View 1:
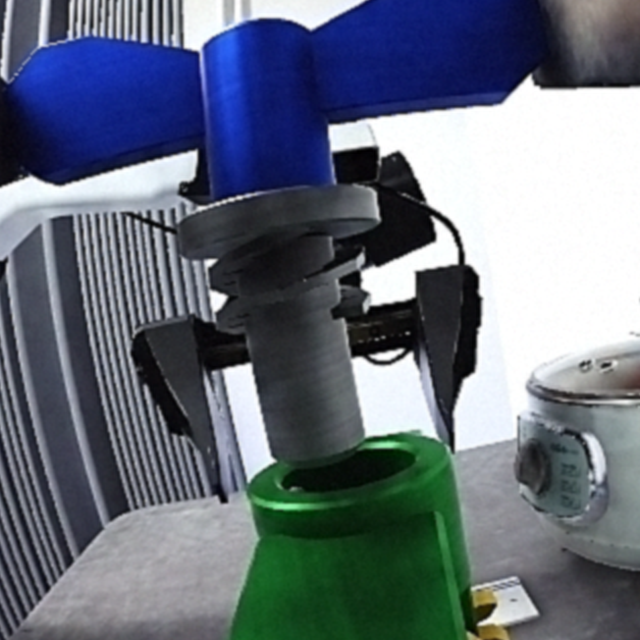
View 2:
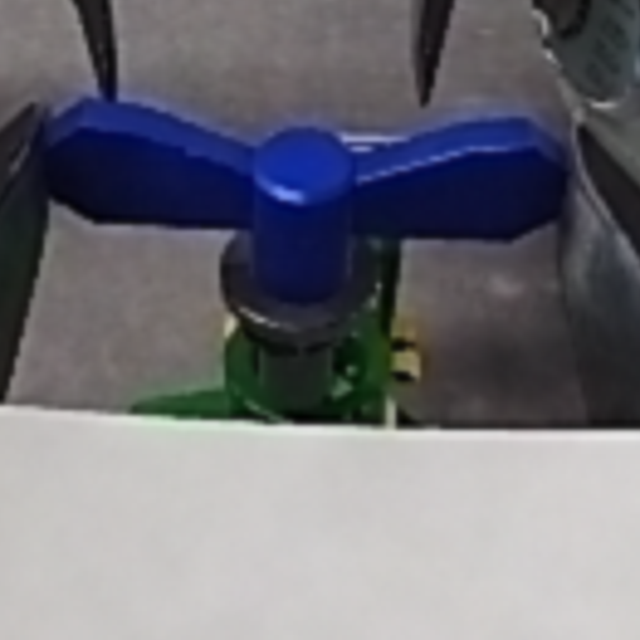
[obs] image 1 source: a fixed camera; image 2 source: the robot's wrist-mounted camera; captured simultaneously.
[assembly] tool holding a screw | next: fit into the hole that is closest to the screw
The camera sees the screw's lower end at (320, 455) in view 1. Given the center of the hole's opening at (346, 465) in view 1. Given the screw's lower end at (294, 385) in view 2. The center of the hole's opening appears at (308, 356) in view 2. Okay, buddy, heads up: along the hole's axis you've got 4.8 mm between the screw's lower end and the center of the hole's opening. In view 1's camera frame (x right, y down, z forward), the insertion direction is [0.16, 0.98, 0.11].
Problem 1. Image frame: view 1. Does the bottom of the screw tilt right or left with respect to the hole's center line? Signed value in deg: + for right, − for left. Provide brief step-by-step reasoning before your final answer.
Bottom at (320, 455)
50 mm back along its center line: (258, 59)
If it were straight, that would be at (260, 61)
The difference has a component of 1.1 px left
At about 7.96 px/mm, that's 1.1 / 7.96 = 0.1 mm
Its rear end leans asin(0.1 / 50) = 0° that way
So: 0
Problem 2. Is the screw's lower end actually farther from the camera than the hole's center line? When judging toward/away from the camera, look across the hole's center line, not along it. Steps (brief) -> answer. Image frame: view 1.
View 1: bottom at (320, 455), hole at (346, 465)
View 2: bottom at (294, 385), hole at (308, 356)
Let g be the gap along the axis, d the offset away from view 1's camera, and s the offset to the right in view 1
s ≈ -3.2 mm
In view 1 it looks 1.7 mm out along the axis: 0.96 g + 0.28 d + 0.01 s = 1.7
In view 2 it looks -5.2 mm out along the axis: 0.62 g + 0.78 d + 0.09 s = -5.2
Solving: g = 4.7 mm, d = -10.1 mm
So: No
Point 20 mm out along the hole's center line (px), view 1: (320, 326)
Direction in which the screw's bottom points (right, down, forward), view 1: [0.15, 0.98, 0.13]
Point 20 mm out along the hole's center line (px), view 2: (312, 280)
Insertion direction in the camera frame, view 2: [-0.06, 0.78, 0.63]
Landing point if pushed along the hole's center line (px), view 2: (294, 402)
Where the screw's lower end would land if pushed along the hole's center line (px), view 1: (328, 491)
